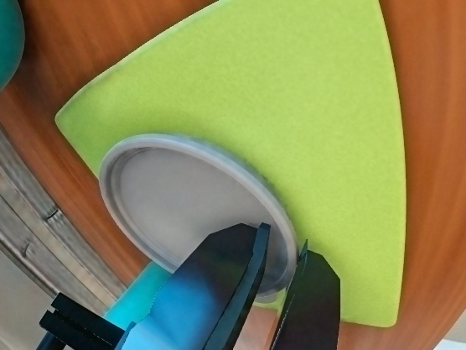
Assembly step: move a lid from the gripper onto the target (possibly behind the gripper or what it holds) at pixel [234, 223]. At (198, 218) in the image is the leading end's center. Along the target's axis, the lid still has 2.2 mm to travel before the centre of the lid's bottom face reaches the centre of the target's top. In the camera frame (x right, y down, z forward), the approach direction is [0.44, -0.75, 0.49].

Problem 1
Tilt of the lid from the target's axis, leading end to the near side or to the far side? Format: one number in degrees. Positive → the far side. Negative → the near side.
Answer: 1

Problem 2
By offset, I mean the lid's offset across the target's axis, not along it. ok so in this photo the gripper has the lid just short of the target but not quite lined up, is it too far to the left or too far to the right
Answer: too far to the left

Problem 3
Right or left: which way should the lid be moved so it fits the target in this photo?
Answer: right

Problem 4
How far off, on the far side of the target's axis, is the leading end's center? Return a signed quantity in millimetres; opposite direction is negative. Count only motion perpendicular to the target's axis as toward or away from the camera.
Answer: 4

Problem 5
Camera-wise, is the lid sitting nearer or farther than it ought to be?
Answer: farther

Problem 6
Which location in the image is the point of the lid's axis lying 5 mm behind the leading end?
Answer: (190, 230)

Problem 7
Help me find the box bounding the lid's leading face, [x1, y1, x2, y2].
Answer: [117, 132, 295, 278]

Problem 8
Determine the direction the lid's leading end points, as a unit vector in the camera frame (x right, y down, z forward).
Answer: [0.44, -0.74, 0.51]

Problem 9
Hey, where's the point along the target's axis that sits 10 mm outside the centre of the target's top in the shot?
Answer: (219, 249)

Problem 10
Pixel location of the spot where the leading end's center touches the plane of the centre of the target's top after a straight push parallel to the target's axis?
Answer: (201, 213)

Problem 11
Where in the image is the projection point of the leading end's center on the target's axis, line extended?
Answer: (231, 229)

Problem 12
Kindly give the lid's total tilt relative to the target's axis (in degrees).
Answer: 1
